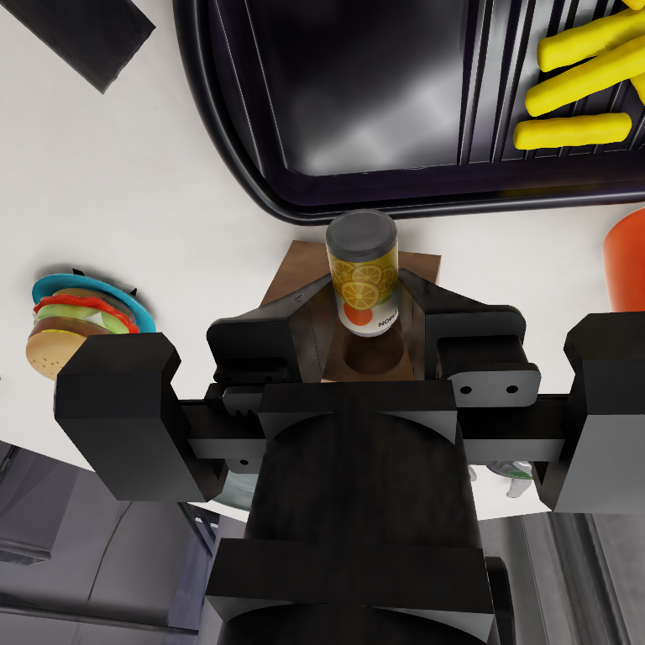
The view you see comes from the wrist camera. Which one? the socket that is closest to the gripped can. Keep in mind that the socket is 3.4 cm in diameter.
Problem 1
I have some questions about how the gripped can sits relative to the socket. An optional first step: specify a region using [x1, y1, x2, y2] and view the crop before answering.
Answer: [250, 160, 540, 450]
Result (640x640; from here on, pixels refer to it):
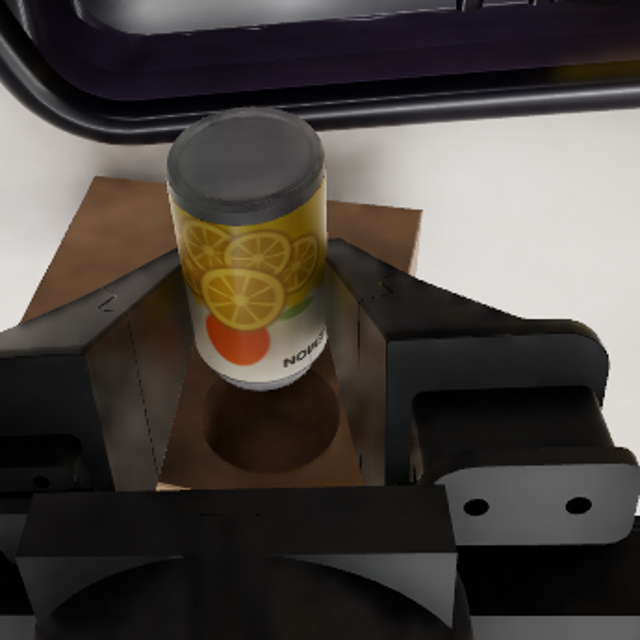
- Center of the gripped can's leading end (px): (262, 348)
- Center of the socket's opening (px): (269, 413)
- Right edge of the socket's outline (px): (340, 408)
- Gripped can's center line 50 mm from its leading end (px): (244, 167)
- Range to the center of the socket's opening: 23.4 cm
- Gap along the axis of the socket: 29.6 mm
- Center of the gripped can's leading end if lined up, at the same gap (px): (263, 335)
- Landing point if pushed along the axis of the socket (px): (268, 426)

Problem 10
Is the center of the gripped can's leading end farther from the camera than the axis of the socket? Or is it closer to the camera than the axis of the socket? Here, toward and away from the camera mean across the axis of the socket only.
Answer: Closer

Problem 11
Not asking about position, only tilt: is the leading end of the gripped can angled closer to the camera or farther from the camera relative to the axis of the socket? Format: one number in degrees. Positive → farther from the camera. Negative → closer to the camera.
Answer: 0
